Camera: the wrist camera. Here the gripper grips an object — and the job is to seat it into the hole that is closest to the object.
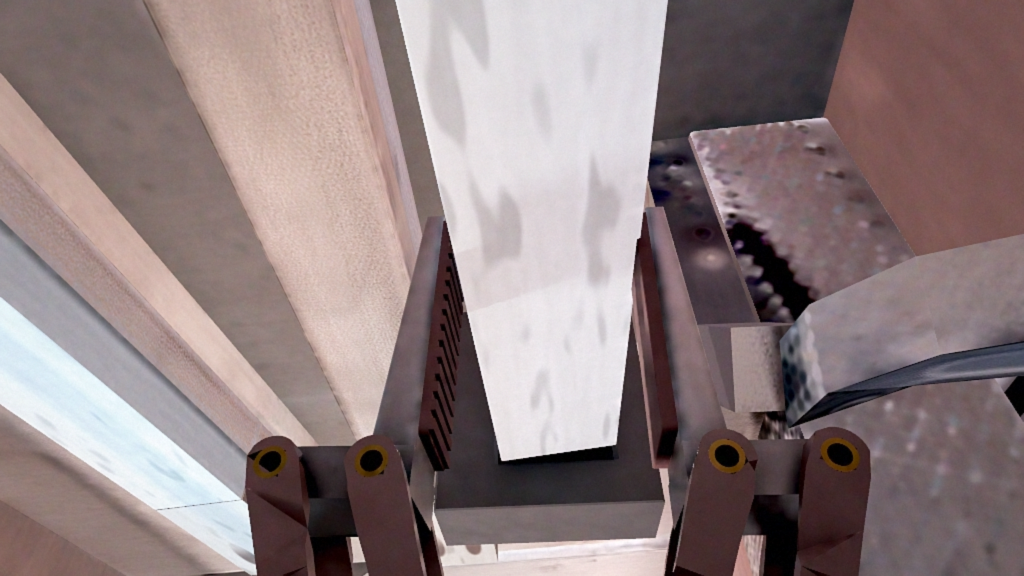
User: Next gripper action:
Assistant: Swing the object's tail end 4 deg away from the camera, pivoting on its leading end. Twist it 6 deg clockwise, as seen from its tail end. Then push it straight in.

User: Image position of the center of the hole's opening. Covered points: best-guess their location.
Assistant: (554, 433)

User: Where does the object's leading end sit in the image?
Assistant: (554, 428)

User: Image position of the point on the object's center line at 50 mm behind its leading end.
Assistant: (550, 359)

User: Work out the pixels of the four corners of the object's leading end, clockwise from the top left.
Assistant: (496, 413), (605, 397), (616, 445), (501, 461)

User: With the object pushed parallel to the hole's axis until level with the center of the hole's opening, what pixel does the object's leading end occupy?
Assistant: (555, 434)
